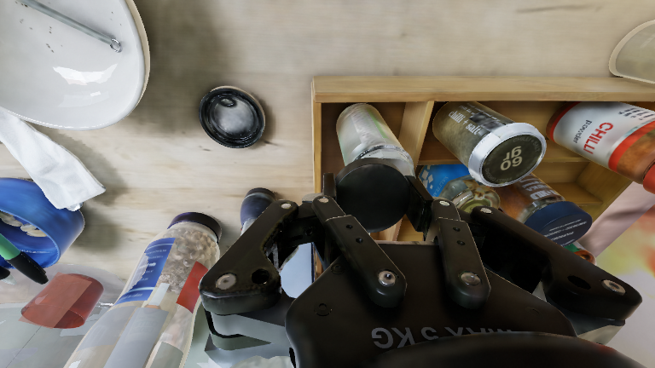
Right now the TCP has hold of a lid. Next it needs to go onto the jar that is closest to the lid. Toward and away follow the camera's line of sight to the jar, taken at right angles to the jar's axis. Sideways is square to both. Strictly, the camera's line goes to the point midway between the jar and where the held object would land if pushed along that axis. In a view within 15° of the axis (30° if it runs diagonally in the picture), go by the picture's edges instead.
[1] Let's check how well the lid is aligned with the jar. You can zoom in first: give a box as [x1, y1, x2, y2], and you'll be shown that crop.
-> [270, 100, 450, 280]
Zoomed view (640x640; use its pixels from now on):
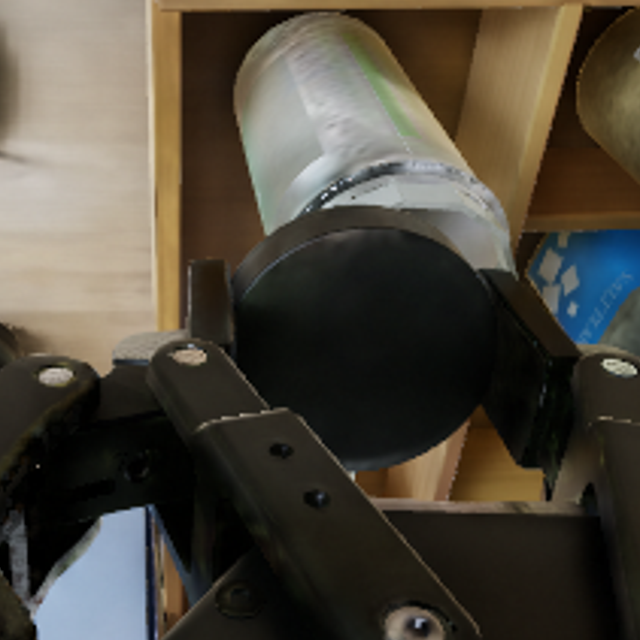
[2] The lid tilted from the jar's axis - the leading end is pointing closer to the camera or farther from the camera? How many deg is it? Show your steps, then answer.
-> Leading end at (348, 329)
10 mm back along its center line: (359, 353)
If it were straight, that would be at (360, 363)
The difference has a component of 8.5 px closer to the camera
At about 4.1 px/mm, that's 8.5 / 4.1 = 2.1 mm
Its rear end leans asin(2.1 / 10) = 12° that way, so its leading end points farther from the camera
Final answer: 12 deg farther
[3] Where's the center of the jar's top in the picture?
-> (405, 297)
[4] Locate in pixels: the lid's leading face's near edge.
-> (300, 215)
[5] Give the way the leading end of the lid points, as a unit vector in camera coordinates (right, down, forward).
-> [-0.03, -0.41, 0.91]
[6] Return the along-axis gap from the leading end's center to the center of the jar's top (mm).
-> 6.0
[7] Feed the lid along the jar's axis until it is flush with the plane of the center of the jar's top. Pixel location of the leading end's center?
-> (342, 310)
